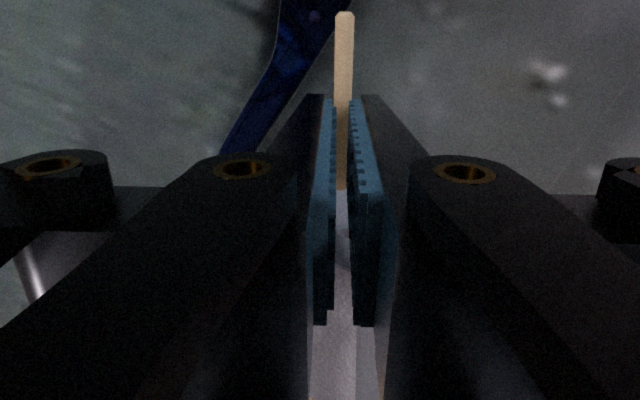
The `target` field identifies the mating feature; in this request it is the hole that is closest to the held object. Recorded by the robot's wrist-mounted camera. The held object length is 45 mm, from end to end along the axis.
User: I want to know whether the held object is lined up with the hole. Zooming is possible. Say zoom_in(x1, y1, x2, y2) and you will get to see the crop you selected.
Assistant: zoom_in(200, 80, 420, 300)
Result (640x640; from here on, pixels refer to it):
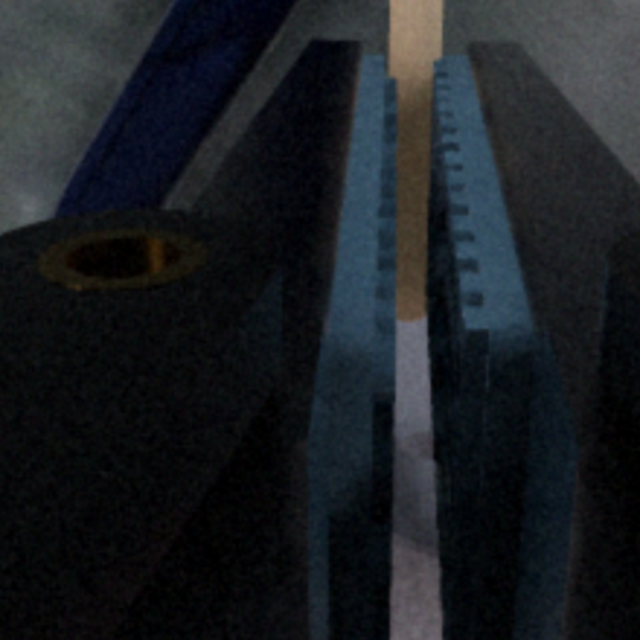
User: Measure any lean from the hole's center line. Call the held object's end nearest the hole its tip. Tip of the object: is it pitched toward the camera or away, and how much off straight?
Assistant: Away, 5°
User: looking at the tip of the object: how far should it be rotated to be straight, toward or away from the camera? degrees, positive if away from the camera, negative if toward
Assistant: -5°
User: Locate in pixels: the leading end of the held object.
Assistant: (408, 316)
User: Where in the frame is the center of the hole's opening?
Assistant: (435, 445)
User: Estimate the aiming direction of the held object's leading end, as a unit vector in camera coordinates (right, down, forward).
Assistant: [0.00, 0.90, 0.44]
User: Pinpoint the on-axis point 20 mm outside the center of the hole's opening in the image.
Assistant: (437, 251)
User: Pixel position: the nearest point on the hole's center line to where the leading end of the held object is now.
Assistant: (437, 315)
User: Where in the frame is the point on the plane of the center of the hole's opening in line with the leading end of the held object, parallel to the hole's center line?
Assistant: (408, 445)
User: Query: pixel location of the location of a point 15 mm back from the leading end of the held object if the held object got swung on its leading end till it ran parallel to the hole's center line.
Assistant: (408, 160)
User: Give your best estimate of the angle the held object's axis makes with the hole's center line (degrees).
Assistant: 5
